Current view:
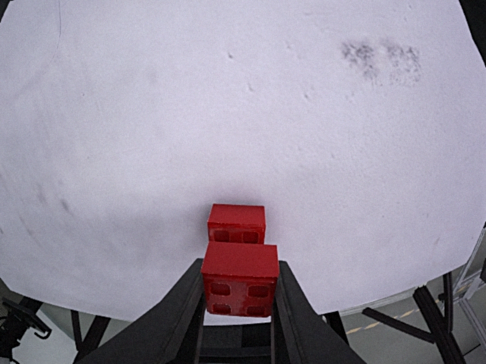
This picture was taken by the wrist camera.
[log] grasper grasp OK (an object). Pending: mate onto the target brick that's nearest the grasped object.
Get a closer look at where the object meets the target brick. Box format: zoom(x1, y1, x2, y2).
zoom(160, 214, 310, 364)
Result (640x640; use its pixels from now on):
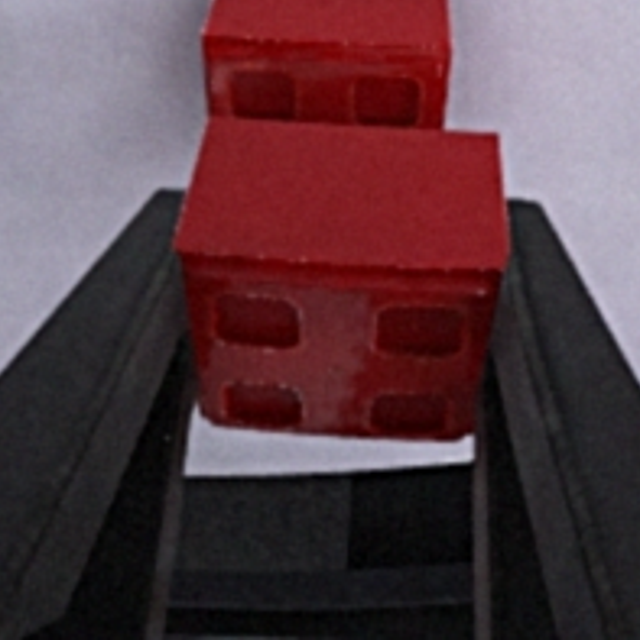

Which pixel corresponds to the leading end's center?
(349, 223)

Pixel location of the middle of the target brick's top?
(323, 145)

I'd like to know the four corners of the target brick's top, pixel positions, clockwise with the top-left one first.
(208, 52), (442, 64), (426, 224), (220, 212)

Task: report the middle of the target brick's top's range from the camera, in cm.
12.8 cm

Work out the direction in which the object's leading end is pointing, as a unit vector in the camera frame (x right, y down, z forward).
[0.06, -0.45, 0.89]

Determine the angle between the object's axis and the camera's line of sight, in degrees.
48 deg

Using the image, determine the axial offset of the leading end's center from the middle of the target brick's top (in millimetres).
16.5 mm

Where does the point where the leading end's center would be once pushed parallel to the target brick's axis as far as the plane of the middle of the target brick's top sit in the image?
(355, 129)

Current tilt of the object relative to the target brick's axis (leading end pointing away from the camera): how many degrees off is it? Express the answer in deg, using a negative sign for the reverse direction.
-1

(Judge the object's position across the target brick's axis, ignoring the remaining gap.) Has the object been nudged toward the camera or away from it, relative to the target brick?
Toward it

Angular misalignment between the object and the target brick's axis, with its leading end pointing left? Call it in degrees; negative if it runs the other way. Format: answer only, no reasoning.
-1

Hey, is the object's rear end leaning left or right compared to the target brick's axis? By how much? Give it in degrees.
left, 1 deg

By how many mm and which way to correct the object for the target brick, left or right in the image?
3.9 mm left

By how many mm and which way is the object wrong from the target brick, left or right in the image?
3.9 mm right
